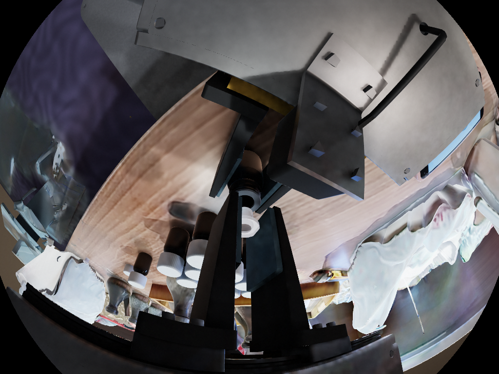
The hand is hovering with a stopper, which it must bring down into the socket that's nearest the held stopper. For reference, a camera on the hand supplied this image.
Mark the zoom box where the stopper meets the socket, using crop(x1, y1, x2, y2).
crop(210, 160, 310, 260)
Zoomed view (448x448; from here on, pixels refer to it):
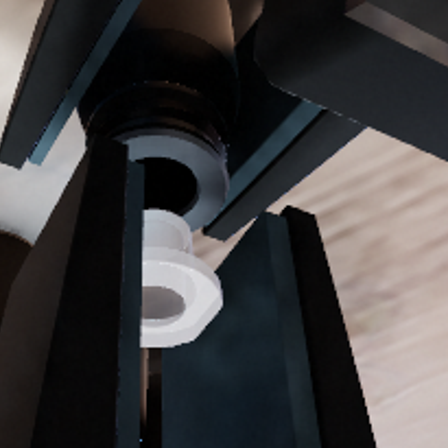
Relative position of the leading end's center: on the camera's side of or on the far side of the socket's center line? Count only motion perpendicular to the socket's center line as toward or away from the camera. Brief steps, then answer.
Leading end at (153, 235), socket at (156, 190)
Gap along the axis ≈ 2.4 mm
Pushed straight in, it lands at (154, 223)
Its miss has a component of 32.6 px away from the camera
Scale that way ≈ 5.45 px/mm
Offset = 32.6 / 5.45 = 6.0 mm
Answer: Far side
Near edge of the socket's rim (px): (156, 158)
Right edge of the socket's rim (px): (198, 191)
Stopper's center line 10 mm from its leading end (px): (153, 292)
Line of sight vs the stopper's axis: 46 degrees
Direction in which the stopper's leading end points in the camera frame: [-0.01, -0.61, 0.79]
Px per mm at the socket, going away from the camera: 5.7
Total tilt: 0 degrees
